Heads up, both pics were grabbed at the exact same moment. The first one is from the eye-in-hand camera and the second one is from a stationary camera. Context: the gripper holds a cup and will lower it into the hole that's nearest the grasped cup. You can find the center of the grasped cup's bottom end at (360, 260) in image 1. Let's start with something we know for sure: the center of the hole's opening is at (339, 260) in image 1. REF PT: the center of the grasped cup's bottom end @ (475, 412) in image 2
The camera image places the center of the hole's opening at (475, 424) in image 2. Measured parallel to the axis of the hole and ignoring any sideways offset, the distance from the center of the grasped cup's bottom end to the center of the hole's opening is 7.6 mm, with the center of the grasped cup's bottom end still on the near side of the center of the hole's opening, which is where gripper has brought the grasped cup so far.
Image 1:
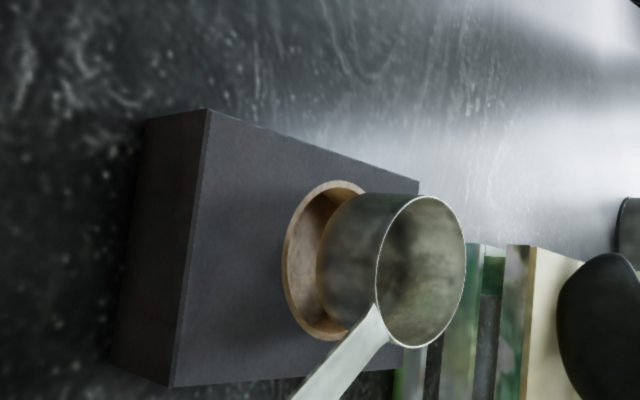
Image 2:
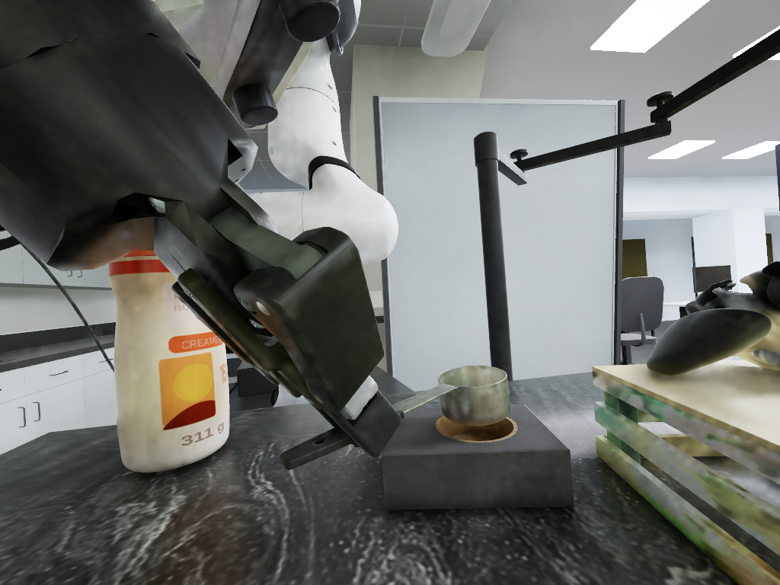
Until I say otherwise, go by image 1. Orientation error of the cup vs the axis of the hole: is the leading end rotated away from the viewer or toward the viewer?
Away

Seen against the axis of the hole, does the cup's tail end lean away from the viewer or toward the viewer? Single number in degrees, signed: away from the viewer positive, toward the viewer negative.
-3

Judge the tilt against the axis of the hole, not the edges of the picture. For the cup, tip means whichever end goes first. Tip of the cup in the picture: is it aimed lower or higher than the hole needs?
higher

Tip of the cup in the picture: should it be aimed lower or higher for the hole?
lower

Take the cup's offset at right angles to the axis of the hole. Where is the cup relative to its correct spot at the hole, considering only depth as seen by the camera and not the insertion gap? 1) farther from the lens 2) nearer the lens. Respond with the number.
1
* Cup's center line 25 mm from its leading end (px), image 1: (428, 272)
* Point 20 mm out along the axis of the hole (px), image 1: (391, 264)
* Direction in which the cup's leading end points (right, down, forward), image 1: [-0.69, -0.05, 0.72]
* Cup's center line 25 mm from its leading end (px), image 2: (471, 373)
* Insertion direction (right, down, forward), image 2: [0.07, 1.00, -0.01]
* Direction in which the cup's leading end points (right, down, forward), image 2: [0.12, 0.99, 0.05]
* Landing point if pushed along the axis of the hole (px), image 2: (476, 424)
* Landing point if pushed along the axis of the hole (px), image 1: (341, 259)
